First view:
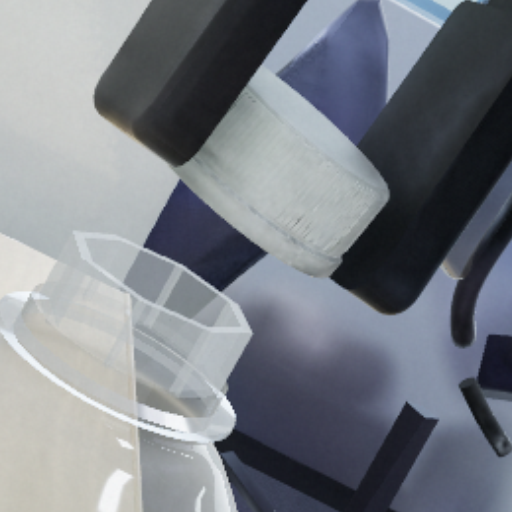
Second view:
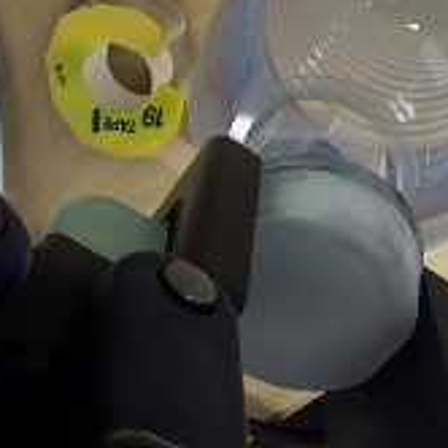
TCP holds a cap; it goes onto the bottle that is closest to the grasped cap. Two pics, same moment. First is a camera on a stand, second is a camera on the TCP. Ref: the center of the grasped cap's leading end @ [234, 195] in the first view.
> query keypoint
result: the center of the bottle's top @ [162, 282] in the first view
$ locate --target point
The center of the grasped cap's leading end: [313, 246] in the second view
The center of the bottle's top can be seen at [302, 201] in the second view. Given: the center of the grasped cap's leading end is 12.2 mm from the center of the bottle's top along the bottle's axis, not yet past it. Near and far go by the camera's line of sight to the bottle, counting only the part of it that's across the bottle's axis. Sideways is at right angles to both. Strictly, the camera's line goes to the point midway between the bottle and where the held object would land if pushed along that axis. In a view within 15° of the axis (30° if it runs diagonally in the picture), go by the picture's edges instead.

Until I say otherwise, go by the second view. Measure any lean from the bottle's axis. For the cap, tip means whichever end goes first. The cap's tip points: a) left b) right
a
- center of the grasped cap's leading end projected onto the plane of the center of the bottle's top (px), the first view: [184, 285]
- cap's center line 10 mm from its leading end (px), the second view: [304, 297]
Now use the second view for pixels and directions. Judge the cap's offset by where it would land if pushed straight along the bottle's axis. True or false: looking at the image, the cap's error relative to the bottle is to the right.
True
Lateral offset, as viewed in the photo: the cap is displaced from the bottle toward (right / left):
Right
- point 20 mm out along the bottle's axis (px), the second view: [266, 271]
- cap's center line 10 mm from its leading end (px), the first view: [290, 131]
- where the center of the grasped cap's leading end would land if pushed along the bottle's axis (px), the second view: [331, 205]
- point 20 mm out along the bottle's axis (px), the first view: [246, 132]
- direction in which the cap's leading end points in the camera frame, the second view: [0.09, -0.45, 0.89]
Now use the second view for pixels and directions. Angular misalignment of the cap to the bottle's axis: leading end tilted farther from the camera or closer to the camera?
closer
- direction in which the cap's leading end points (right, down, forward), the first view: [-0.66, 0.74, 0.14]
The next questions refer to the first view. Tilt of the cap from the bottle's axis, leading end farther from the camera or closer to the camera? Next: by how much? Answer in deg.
0°
